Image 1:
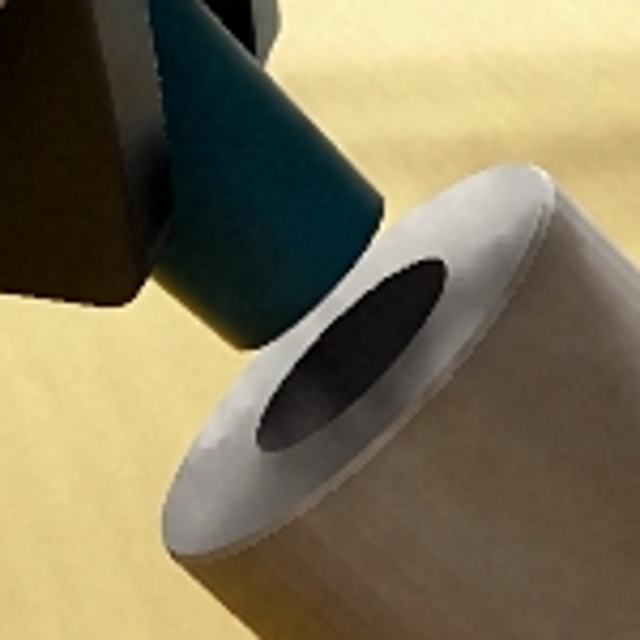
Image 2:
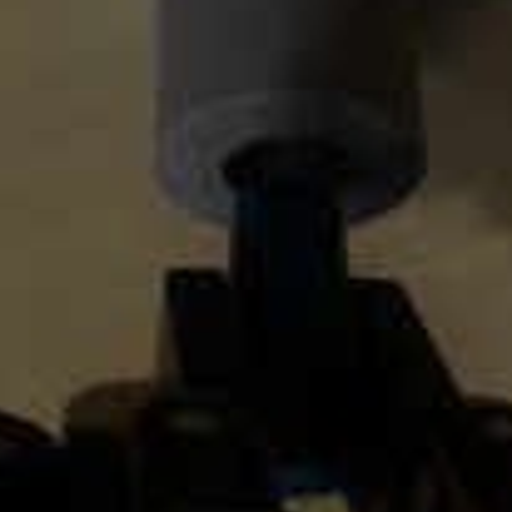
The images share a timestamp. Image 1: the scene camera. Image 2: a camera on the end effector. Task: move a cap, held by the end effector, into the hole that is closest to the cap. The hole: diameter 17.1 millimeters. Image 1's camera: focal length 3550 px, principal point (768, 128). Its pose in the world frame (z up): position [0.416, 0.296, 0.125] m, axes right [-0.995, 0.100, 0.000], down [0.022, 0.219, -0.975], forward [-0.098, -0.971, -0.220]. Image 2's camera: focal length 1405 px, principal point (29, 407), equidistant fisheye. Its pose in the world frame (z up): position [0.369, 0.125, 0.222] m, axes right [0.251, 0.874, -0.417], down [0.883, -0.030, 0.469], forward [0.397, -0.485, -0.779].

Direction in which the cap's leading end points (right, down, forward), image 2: [0.07, -0.94, 0.34]
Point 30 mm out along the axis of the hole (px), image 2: (293, 391)
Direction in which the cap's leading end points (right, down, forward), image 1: [0.67, 0.68, 0.30]
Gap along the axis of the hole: 6 mm
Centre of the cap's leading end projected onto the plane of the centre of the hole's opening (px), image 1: (373, 335)
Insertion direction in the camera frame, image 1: [0.65, 0.69, 0.32]
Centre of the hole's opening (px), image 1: (350, 353)
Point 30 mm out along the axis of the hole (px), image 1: (22, 35)
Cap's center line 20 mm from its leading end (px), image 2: (288, 352)
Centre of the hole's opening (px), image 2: (289, 171)

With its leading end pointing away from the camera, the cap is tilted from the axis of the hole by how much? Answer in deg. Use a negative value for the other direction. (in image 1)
-1

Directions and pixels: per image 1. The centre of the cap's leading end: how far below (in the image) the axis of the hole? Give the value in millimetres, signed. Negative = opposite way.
-2

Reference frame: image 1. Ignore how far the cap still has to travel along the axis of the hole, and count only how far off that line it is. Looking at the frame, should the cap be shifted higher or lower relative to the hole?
Lower
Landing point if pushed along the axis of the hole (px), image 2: (286, 163)
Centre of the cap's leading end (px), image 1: (312, 276)
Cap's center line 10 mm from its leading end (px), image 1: (202, 172)
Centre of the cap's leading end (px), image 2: (287, 203)

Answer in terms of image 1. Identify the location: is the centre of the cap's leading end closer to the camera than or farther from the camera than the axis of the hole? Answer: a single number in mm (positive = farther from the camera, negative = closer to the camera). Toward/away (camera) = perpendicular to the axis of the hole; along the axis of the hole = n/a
-1
